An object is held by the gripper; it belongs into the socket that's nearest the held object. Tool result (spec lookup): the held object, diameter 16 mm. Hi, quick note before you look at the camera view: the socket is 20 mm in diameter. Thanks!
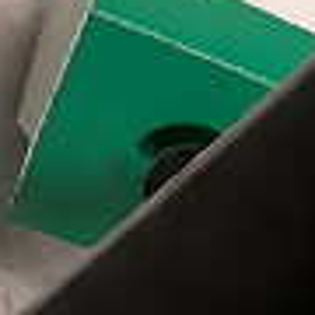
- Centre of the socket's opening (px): [186, 168]
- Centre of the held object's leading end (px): [187, 181]
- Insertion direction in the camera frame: [0.08, -0.63, 0.77]
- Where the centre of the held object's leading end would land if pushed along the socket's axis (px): [188, 168]

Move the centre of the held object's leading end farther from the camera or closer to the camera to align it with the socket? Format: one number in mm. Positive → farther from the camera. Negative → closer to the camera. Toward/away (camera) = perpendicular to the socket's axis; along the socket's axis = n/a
0.0

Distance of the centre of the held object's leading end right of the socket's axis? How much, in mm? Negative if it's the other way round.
0.4

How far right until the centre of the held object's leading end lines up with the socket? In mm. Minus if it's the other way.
-0.4

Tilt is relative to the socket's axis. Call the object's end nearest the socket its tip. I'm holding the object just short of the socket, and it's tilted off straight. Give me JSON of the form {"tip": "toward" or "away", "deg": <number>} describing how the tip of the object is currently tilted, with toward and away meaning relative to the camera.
{"tip": "away", "deg": 15}

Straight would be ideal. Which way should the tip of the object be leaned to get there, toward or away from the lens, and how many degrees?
Toward the lens, 15°
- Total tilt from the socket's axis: 16°
